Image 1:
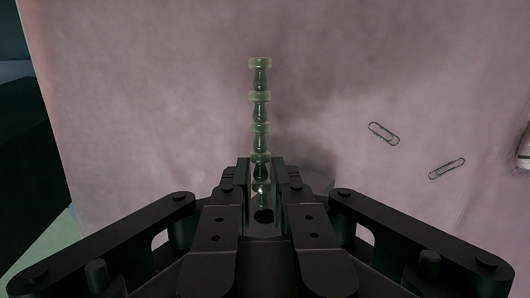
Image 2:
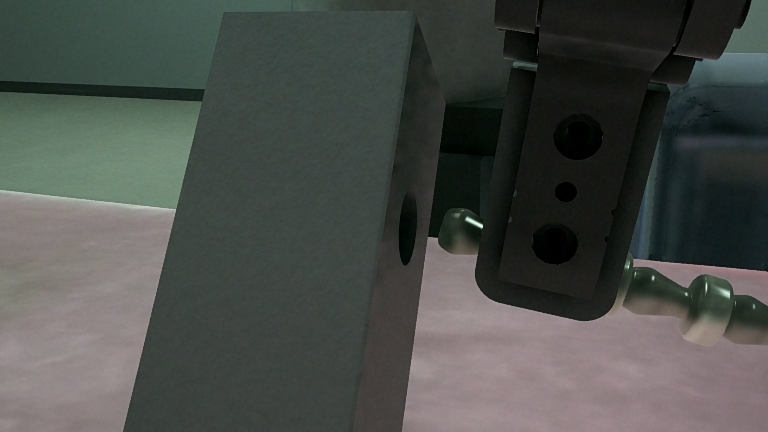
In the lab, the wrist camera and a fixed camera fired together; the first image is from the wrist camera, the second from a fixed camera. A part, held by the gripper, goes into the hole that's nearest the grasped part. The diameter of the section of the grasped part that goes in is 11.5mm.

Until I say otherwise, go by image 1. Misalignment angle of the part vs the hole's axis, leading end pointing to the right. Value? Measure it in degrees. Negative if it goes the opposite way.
1
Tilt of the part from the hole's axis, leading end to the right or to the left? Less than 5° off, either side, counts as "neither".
neither
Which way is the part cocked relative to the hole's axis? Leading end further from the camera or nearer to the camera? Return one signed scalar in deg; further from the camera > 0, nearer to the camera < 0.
-14
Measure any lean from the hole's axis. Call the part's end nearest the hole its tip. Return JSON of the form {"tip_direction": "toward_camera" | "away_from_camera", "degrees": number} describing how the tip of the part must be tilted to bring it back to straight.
{"tip_direction": "away_from_camera", "degrees": 14}
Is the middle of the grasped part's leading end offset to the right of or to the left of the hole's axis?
left
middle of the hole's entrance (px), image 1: (265, 216)
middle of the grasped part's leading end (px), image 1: (262, 208)
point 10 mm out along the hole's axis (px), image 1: (265, 201)
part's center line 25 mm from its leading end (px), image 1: (261, 165)
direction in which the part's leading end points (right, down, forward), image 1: [0.01, 0.97, 0.22]
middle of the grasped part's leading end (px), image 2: (442, 226)
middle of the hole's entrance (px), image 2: (408, 227)
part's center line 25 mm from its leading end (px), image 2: (582, 269)
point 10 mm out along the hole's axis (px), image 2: (464, 231)
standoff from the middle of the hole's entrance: 0.0056 m
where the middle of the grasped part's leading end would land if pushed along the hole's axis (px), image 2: (410, 224)
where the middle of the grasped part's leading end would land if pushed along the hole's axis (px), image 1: (262, 216)
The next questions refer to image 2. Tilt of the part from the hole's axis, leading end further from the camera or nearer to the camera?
nearer
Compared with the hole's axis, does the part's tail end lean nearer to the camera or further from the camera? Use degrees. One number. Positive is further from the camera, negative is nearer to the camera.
6
